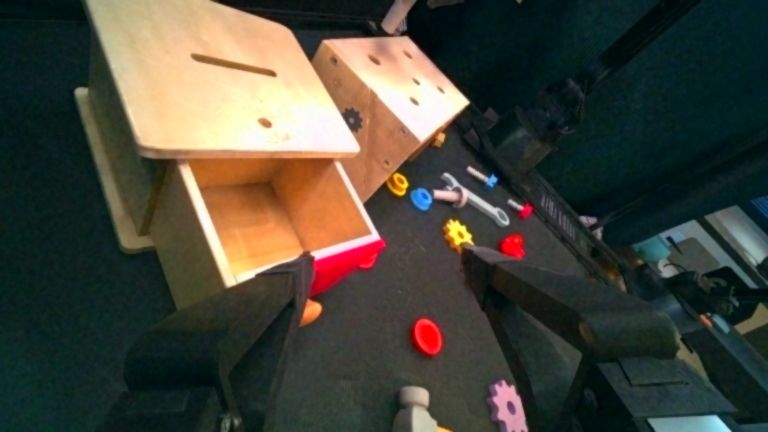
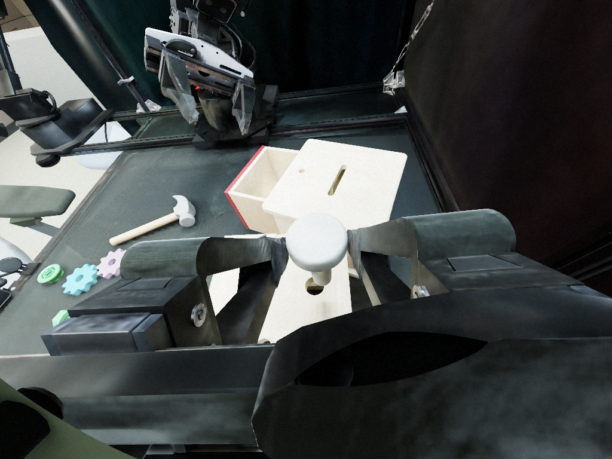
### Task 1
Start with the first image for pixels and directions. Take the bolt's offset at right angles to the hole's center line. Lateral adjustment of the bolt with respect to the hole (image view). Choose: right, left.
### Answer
Right

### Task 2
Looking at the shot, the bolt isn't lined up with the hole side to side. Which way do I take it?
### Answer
Right

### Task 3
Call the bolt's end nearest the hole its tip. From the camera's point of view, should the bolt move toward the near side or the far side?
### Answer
Toward the near side.
